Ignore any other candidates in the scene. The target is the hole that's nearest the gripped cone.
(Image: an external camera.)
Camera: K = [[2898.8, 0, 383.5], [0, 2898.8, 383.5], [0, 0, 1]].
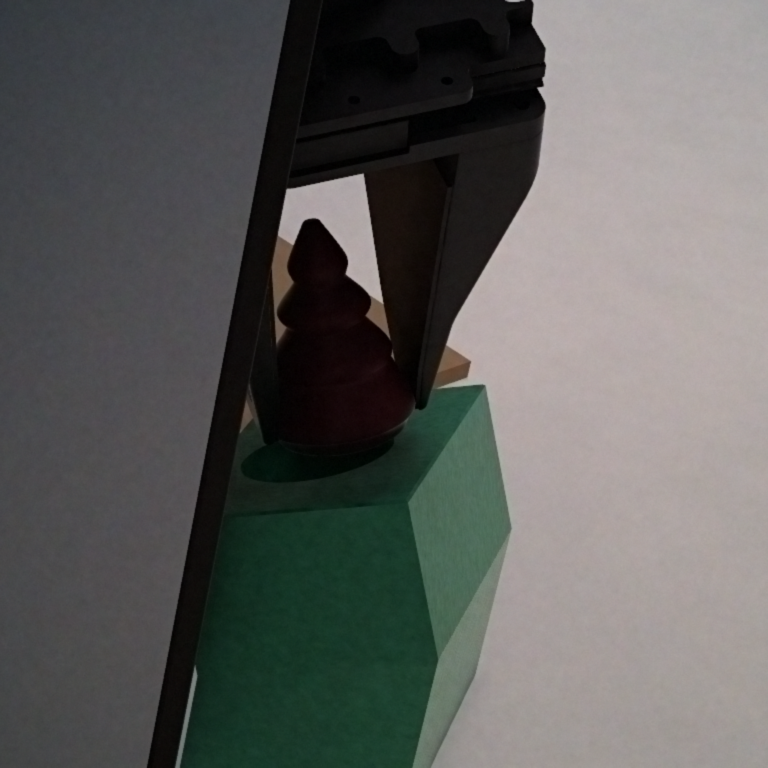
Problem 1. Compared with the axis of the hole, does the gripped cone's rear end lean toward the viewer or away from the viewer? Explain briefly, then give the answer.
Leading end at [342, 434]
50 mm back along its center line: [311, 226]
If it were straight, that would be at [301, 223]
The difference has a component of 3.9 px toward the viewer
At about 1.07 px/mm, that's 3.9 / 1.07 = 3.6 mm
Its rear end leans asin(3.6 / 50) = 4° that way, so its leading end points away from the viewer
Final answer: toward
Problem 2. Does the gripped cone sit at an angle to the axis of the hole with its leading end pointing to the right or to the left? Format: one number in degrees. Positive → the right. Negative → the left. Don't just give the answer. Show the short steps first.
Leading end at [342, 434]
50 mm back along its center line: [311, 226]
If it were straight, that would be at [301, 223]
The difference has a component of 10.1 px to the right
At about 4.53 px/mm, that's 10.1 / 4.53 = 2.2 mm
Its rear end leans asin(2.2 / 50) = 3° that way, so its leading end points to the left
Final answer: -3
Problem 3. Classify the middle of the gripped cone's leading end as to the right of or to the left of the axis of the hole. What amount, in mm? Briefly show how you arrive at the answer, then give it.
Leading end at [342, 434], hole at [317, 453]
Gap along the axis ≈ 4.0 mm
Pushed straight in, it lands at [346, 451]
Its miss has a component of 28.7 px to the right
Scale that way ≈ 4.4 px/mm
Offset = 28.7 / 4.4 = 6.5 mm
Final answer: right, 6.5 mm
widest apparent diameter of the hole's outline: 157 px
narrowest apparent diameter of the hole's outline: 49 px
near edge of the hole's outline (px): [321, 478]
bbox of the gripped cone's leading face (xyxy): [278, 409, 407, 461]
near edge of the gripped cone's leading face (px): [347, 459]
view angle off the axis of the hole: 72°
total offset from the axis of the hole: 7.0 mm
